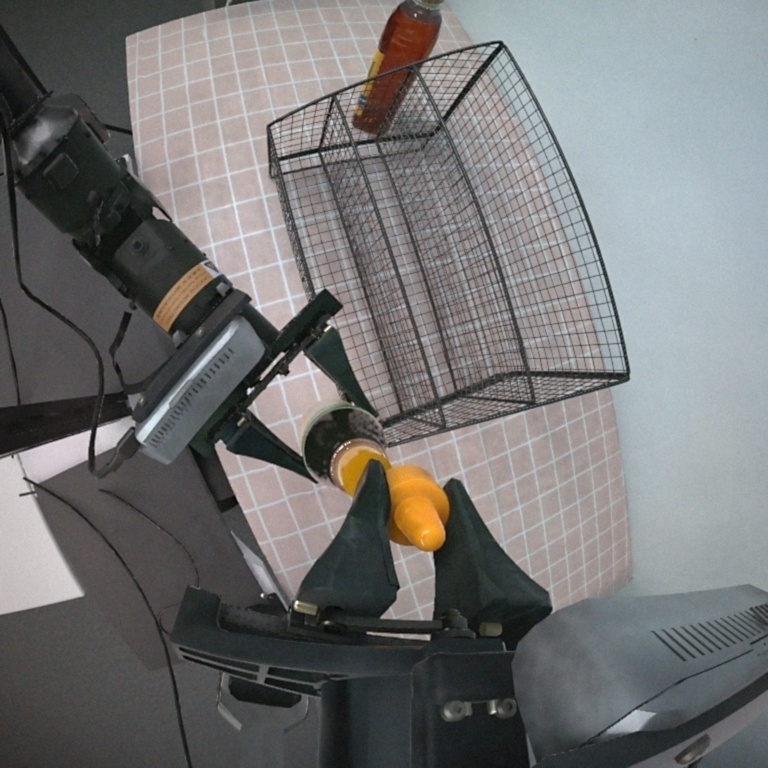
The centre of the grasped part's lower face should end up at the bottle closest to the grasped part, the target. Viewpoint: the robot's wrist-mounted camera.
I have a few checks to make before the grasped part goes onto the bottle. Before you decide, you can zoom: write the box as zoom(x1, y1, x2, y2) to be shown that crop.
zoom(300, 430, 480, 610)
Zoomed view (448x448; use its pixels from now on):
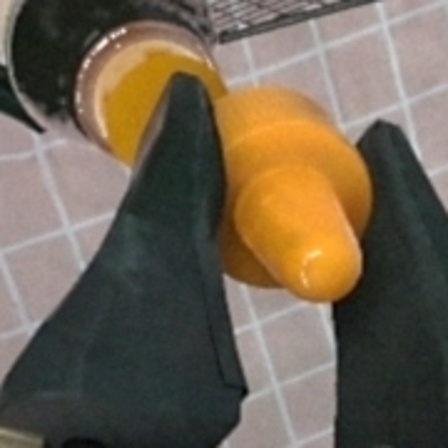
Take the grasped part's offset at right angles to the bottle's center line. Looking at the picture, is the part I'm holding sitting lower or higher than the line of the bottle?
lower
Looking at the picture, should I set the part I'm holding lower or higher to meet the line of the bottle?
higher
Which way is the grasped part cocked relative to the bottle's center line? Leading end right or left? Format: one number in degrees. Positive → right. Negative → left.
6
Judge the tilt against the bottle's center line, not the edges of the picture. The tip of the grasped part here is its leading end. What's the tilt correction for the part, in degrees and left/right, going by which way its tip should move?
6° left
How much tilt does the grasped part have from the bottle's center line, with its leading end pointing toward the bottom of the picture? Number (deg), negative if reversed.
-1
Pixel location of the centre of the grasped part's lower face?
(260, 170)
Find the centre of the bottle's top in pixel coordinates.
(170, 118)
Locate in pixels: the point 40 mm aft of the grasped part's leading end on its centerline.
(315, 261)
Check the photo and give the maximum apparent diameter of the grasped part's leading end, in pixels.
177 px
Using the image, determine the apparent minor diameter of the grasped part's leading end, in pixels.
161 px
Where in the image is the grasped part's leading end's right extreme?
(345, 164)
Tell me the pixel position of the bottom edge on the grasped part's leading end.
(259, 250)
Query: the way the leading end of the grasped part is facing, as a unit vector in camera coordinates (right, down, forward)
[-0.14, -0.04, 0.99]
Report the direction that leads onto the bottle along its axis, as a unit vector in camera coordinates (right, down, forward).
[-0.25, -0.03, 0.97]
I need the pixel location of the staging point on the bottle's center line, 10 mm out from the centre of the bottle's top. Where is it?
(181, 132)
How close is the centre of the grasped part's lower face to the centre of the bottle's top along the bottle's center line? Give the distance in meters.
0.0193 m
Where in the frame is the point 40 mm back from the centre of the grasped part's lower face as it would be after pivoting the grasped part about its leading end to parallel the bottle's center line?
(346, 253)
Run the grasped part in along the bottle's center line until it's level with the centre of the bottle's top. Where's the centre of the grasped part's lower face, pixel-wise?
(230, 140)
